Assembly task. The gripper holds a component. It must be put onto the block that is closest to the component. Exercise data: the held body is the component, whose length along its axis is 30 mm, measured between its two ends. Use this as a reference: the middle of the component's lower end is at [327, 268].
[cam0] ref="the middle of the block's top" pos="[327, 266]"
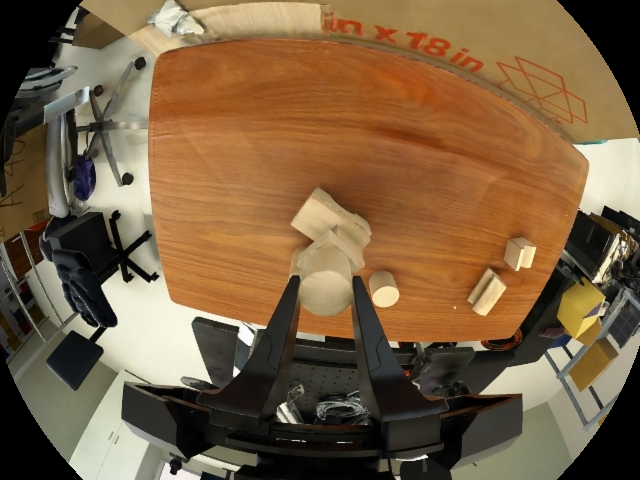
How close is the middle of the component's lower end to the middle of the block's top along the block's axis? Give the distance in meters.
0.002 m
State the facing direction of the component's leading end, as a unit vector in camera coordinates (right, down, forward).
[0.05, -0.36, 0.93]
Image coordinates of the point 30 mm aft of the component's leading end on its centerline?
[326, 295]
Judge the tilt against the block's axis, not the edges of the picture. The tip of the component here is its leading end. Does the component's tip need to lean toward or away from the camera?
It needs to lean toward the camera.
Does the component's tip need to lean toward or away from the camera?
It needs to lean toward the camera.
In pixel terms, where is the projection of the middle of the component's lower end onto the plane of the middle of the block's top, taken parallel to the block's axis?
[327, 266]
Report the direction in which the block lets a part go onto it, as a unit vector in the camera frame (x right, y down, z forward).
[0.05, -0.43, 0.90]
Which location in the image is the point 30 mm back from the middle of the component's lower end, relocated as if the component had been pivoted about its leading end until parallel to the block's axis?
[325, 298]
